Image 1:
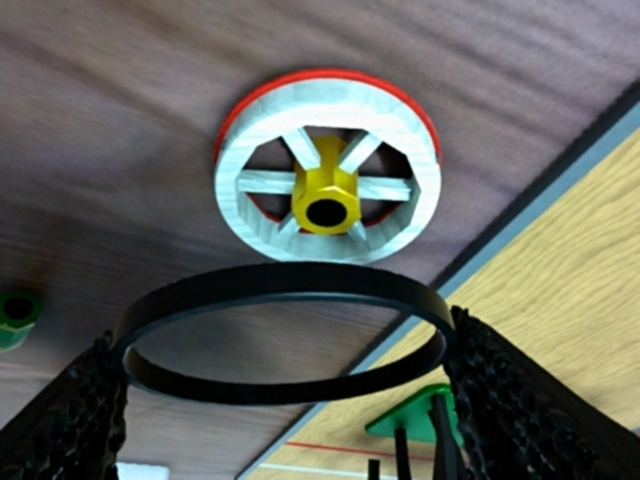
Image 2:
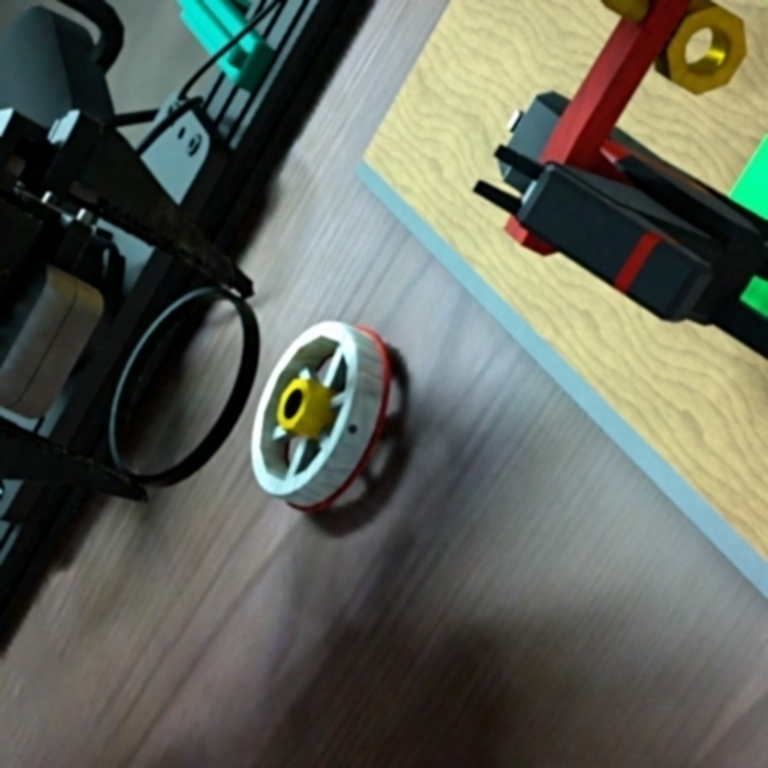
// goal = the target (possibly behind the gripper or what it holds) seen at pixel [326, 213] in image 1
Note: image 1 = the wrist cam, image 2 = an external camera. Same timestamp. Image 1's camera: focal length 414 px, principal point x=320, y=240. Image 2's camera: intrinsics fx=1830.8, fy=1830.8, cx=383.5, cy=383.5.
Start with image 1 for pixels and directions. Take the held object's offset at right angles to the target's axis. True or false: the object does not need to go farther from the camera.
True

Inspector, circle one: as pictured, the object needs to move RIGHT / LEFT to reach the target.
Right

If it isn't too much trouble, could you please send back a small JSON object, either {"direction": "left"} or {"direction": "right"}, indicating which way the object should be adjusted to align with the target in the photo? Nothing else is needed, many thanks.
{"direction": "right"}

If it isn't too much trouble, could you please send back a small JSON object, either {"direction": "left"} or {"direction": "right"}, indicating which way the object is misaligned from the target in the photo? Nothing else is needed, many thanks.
{"direction": "left"}

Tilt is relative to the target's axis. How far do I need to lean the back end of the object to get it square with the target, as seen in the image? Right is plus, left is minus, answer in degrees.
-5°

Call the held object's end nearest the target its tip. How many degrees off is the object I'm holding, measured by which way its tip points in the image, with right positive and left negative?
-5°

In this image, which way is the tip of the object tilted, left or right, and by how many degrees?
Left, 5 degrees

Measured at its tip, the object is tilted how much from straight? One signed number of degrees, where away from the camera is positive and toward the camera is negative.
-6°

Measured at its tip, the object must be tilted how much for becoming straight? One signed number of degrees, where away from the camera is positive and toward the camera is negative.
+6°

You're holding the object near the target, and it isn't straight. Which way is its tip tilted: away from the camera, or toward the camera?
toward
